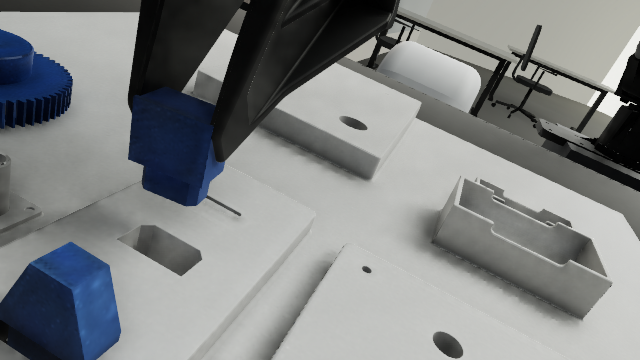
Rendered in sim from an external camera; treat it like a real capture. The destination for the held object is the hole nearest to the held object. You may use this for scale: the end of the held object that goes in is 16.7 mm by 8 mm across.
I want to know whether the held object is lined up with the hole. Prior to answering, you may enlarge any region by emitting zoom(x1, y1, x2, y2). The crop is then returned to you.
zoom(0, 50, 270, 320)
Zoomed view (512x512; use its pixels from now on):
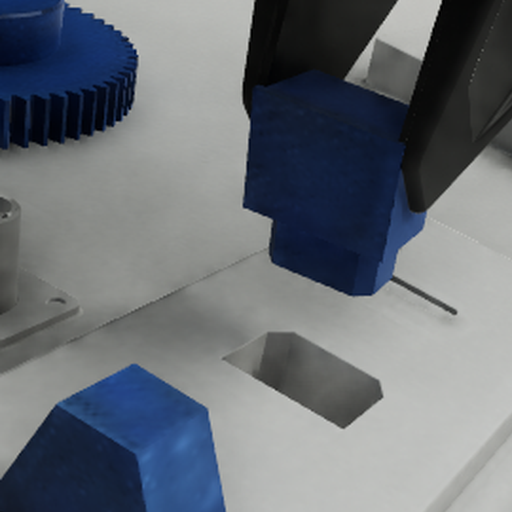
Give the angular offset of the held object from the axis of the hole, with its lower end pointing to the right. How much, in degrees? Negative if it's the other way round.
4
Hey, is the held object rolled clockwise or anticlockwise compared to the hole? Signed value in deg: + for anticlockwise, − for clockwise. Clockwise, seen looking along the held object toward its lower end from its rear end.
5
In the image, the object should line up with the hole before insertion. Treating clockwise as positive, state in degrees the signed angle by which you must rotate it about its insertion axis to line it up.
+5°
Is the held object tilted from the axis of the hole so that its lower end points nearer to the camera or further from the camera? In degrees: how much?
further, 1°
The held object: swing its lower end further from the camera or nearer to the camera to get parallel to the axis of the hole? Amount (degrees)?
nearer, 1°
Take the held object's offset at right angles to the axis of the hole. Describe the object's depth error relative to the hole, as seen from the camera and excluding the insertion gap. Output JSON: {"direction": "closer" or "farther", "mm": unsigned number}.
{"direction": "farther", "mm": 9.3}
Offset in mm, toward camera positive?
-9.3 mm
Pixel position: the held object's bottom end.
(327, 268)
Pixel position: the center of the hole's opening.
(309, 373)
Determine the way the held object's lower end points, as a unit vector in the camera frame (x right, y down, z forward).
[-0.28, 0.84, 0.47]
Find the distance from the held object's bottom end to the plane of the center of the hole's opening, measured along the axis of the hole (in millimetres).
11.6 mm
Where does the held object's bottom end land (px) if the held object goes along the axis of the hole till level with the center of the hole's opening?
(312, 332)
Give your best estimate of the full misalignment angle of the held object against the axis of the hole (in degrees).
4°
